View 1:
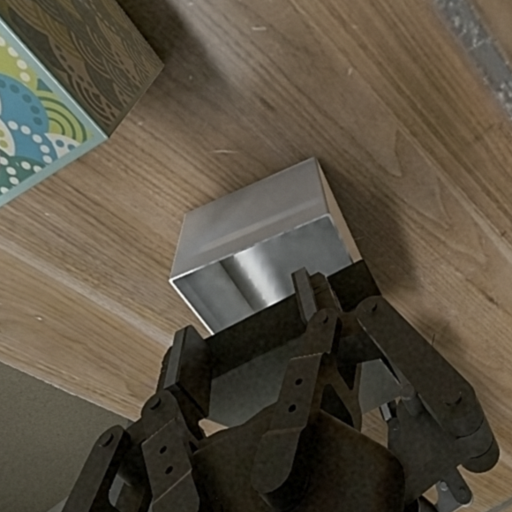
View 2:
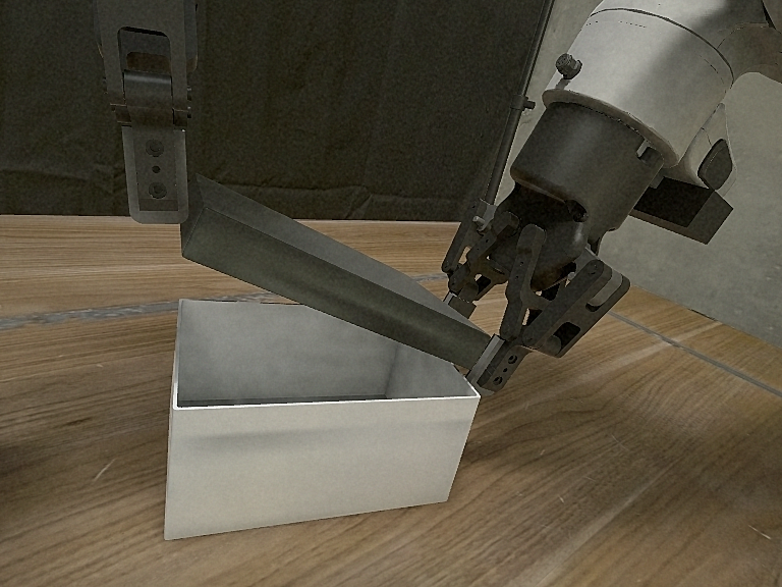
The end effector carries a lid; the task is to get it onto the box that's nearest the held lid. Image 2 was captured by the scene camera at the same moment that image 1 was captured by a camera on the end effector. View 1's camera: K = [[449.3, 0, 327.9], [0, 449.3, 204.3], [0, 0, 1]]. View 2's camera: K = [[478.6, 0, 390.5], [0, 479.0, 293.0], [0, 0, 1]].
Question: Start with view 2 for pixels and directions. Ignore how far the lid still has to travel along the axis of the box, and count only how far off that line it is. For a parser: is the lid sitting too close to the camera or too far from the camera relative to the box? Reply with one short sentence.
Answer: It is too far from the camera.
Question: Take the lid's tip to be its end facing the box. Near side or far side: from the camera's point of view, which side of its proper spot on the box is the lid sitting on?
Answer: Far side
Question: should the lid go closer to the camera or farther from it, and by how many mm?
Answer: closer to the camera, 6.7 mm
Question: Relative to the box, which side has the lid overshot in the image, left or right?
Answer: Left
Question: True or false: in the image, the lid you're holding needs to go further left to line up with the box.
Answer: False
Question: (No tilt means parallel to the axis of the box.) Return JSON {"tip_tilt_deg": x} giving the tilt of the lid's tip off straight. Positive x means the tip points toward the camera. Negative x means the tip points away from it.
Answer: {"tip_tilt_deg": 12}
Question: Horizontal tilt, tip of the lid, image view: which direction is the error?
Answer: Left
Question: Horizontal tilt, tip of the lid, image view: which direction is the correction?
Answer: Right
